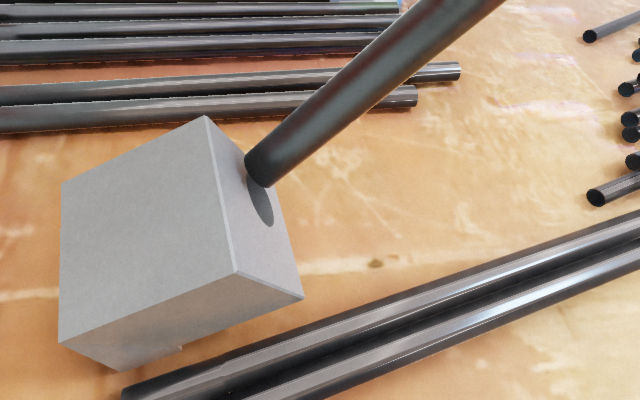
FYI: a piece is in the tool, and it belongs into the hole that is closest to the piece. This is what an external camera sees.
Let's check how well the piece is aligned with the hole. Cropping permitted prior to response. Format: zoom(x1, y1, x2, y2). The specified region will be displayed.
zoom(130, 50, 380, 300)
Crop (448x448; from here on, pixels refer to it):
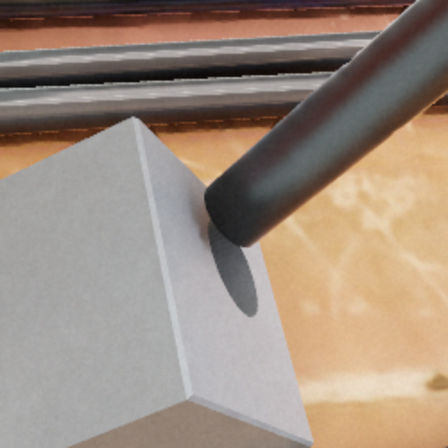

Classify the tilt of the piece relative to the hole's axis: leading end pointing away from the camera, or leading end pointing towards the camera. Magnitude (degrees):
17.8° away

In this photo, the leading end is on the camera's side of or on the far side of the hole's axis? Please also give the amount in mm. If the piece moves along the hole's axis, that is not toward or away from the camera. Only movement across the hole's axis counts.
4.9 mm to the camera's side

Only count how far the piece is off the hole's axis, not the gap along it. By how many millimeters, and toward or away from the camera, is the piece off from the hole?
4.9 mm toward the camera.

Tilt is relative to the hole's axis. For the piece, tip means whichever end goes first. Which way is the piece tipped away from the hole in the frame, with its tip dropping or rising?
dropping

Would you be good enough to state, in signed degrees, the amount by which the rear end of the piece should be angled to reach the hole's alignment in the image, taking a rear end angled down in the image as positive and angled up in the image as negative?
+13.1°

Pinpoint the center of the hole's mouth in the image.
(233, 266)

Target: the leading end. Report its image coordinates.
(231, 215)

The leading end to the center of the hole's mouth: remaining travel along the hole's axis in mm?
4.4 mm

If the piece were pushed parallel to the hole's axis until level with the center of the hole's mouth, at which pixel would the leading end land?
(205, 226)

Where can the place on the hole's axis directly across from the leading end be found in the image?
(258, 255)

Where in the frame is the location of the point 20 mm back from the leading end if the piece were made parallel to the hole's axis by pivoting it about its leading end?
(355, 160)
